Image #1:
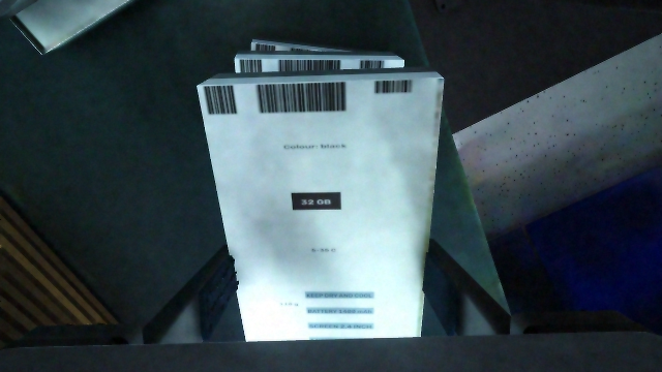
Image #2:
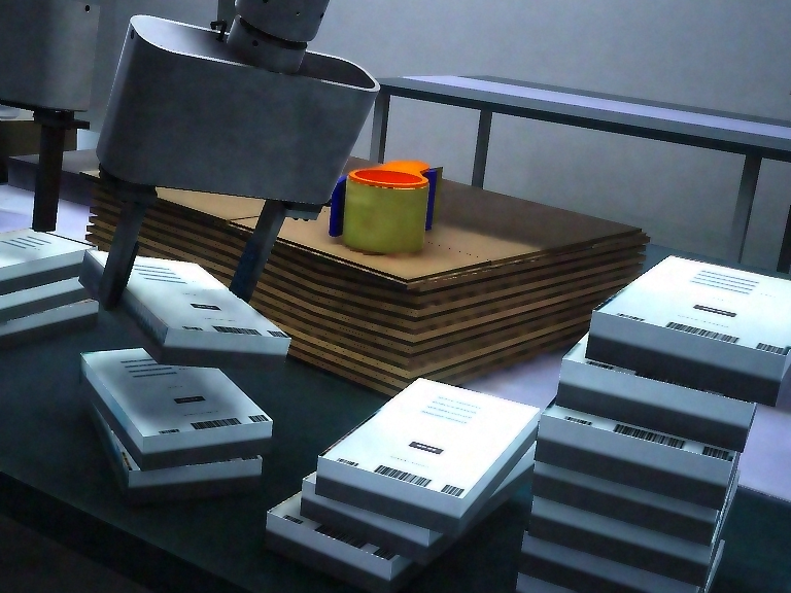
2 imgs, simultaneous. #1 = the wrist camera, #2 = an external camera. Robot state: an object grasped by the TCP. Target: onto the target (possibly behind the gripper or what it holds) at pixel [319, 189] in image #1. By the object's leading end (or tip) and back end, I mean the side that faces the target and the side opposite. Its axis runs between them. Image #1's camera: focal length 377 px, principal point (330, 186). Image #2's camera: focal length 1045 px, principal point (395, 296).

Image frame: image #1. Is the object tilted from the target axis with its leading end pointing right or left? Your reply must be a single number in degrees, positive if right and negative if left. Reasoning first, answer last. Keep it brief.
Leading end at (330, 228)
20 mm back along its center line: (327, 252)
If it were straight, that would be at (336, 253)
The difference has a component of 7.6 px left
At about 2.22 px/mm, that's 7.6 / 2.22 = 3.4 mm
Its back end leans asin(3.4 / 20) = 10° that way, so its leading end points right
=> 10
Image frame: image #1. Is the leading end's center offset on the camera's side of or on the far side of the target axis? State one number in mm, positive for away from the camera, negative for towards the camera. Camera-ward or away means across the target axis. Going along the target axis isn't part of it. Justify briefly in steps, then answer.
Image #1: leading end at (330, 228), target at (319, 189)
Image #2: leading end at (175, 324), target at (171, 384)
Let g be the gap along the axis, d the offset away from image #1's camera, and s the offset to the right in image #1
s ≈ 0.9 mm
In image #1 it looks 20.0 mm out along the axis: 0.5 g + 0.86 d = 20.0
In image #2 it looks 41.1 mm out along the axis: 0.93 g + 0.32 d - 0.2 s = 41.1
Solving: g = 45.5 mm, d = -3.2 mm
=> -3.2
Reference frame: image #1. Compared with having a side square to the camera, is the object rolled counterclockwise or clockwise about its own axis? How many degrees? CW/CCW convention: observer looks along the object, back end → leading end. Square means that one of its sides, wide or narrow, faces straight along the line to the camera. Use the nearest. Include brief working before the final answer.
Across its leading end, its midline runs from (243, 229) to (418, 227)
Square to the camera, that would run from (242, 220) to (417, 236)
So it's rolled about 7° counterclockwise
=> Counterclockwise, 7°
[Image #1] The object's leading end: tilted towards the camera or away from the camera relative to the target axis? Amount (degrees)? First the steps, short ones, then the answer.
Leading end at (330, 228)
20 mm back along its center line: (327, 252)
If it were straight, that would be at (336, 253)
The difference has a component of 2.8 px towards the camera
At about 1.72 px/mm, that's 2.8 / 1.72 = 1.6 mm
Its back end leans asin(1.6 / 20) = 5° that way, so its leading end points away from the camera
=> Away, 5°
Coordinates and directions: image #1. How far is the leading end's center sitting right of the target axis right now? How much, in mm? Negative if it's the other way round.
0.9
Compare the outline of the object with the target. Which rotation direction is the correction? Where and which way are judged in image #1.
Clockwise
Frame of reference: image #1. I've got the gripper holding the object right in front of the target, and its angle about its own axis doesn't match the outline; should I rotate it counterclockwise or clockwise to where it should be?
Rotate it 4° clockwise.
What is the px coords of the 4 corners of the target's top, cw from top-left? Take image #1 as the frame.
(233, 57), (405, 59), (378, 279), (254, 289)
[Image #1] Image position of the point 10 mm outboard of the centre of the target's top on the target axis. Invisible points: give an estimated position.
(321, 198)
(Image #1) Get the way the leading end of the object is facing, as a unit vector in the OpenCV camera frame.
[0.05, -0.44, 0.90]
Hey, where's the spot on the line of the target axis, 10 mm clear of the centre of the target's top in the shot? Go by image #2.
(171, 371)
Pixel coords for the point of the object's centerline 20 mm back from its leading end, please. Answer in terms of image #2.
(182, 297)
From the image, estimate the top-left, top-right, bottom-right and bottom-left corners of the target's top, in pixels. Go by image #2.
(79, 352), (193, 343), (273, 420), (143, 436)
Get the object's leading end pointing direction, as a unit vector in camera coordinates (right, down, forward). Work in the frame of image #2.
[-0.28, 0.93, 0.22]
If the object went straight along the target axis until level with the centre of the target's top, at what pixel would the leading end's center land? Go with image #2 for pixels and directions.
(172, 386)
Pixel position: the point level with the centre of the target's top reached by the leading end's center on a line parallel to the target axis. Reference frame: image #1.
(319, 184)
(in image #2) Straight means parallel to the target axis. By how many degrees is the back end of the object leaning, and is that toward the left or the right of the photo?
11°, toward the right.
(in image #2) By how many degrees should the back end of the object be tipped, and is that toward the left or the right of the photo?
11°, toward the left.
